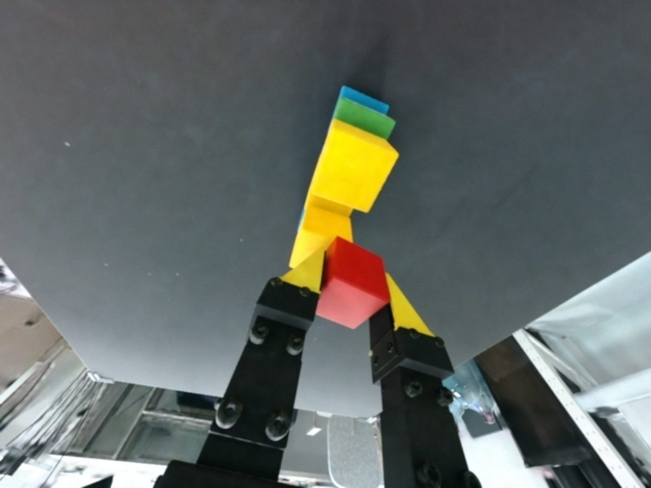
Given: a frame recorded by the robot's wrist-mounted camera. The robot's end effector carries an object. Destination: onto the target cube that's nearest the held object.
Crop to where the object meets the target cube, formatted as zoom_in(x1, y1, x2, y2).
zoom_in(220, 180, 410, 370)
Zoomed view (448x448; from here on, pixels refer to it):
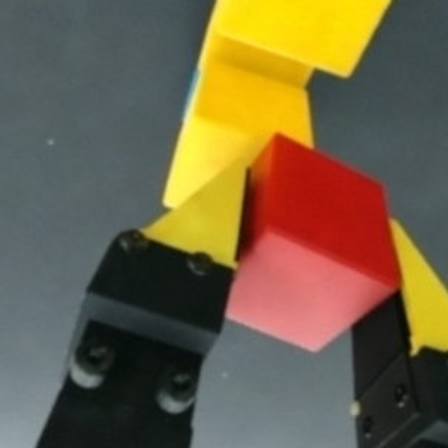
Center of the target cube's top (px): (234, 180)
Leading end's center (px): (297, 196)
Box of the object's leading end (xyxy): [216, 128, 384, 251]
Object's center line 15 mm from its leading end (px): (296, 242)
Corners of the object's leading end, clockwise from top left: (276, 128), (384, 183), (314, 251), (216, 207)
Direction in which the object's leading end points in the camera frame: [0.09, -0.62, 0.78]
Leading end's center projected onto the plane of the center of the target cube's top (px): (297, 191)
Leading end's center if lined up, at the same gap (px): (234, 185)
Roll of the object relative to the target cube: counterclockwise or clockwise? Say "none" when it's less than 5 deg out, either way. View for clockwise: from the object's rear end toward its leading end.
Clockwise
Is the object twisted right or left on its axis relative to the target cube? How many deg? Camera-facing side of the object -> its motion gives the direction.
10 deg right
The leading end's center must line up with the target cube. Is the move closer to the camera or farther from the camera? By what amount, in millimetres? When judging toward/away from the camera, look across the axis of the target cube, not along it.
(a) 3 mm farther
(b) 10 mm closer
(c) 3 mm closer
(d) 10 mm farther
c
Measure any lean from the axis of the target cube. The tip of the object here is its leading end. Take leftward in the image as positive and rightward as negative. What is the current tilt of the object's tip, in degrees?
-3°
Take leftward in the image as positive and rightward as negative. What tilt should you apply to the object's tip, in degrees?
3°
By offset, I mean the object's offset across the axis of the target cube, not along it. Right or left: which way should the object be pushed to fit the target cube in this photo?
It should be pushed to the left.
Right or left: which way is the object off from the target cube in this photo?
It's off to the right.
